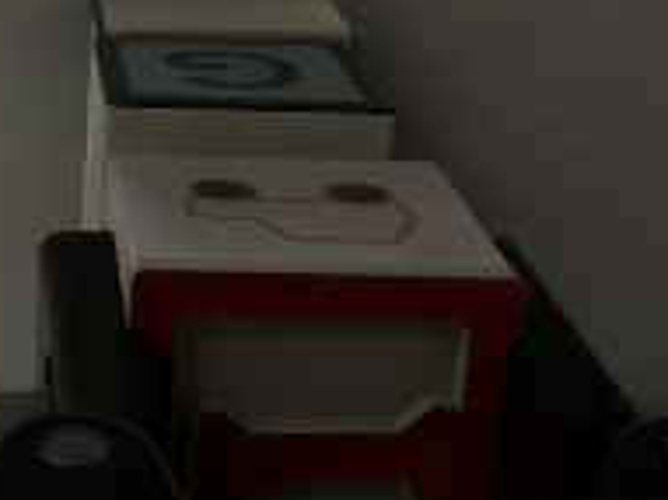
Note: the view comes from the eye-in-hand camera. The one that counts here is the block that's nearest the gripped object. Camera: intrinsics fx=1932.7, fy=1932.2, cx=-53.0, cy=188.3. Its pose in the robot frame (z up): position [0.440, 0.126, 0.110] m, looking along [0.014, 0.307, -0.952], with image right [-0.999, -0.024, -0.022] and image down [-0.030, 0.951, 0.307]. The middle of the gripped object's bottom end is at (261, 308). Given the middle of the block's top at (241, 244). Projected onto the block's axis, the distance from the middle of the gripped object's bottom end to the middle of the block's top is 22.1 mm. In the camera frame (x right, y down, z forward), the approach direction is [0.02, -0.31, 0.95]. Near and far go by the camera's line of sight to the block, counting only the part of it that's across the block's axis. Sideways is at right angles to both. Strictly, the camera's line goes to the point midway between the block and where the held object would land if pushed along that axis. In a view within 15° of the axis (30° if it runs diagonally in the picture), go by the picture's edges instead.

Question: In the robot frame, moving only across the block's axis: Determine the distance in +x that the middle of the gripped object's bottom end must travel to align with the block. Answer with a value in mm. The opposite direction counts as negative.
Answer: -1.0

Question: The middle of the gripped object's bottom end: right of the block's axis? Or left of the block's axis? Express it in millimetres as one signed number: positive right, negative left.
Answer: -0.4

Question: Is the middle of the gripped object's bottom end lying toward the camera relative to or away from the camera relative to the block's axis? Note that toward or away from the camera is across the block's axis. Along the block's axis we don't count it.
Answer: Toward

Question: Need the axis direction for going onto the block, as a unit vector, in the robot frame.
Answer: [0.00, 0.00, -1.00]

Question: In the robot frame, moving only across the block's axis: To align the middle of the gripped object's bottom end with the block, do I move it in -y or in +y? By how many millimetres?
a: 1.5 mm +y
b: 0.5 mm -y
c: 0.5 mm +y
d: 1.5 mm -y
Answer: a

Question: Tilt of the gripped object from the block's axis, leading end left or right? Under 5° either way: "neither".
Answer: neither

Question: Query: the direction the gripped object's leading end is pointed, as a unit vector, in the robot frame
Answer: [0.00, -0.01, -1.00]

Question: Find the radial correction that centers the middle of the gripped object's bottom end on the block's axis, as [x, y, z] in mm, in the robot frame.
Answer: [-1.0, 1.5, 0.0]

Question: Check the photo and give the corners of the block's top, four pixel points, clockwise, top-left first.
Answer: (104, 100), (401, 108), (373, 382), (90, 373)

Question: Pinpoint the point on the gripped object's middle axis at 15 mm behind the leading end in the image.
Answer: (285, 374)

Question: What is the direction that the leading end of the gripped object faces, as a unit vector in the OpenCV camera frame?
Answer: [0.02, -0.32, 0.95]

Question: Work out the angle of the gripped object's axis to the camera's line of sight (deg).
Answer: 23.4°

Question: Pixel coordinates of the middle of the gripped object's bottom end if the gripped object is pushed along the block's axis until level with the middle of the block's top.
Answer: (233, 230)
